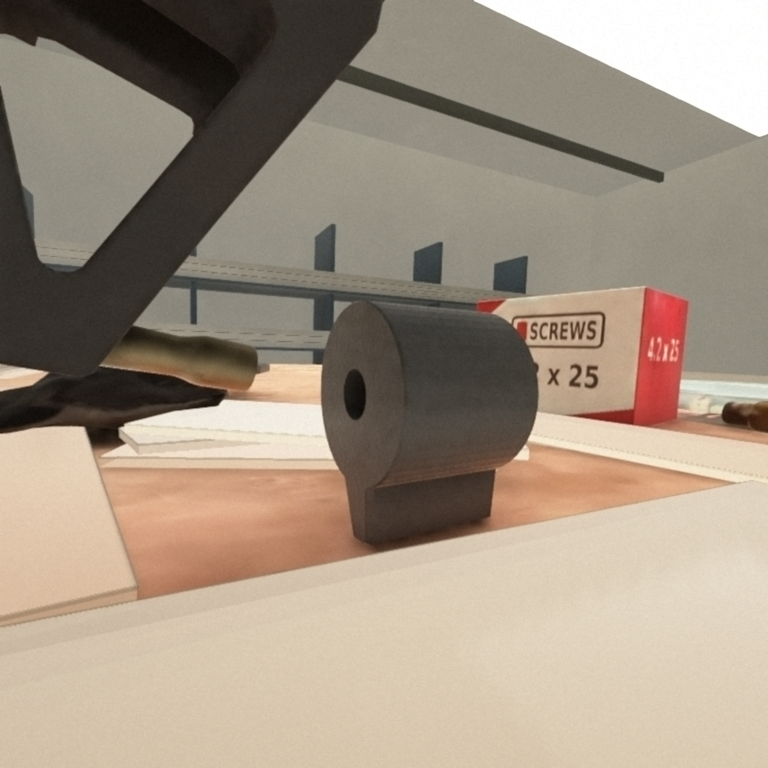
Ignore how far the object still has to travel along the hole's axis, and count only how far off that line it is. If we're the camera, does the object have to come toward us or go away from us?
toward us
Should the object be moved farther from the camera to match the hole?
No
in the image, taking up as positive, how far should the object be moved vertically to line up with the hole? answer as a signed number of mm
-6.1 mm
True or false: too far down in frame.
False
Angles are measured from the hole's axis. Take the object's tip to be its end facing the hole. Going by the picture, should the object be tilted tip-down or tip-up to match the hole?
tip-up
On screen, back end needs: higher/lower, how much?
Lower, 9.6°
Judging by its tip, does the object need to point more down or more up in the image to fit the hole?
up
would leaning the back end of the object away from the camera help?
yes
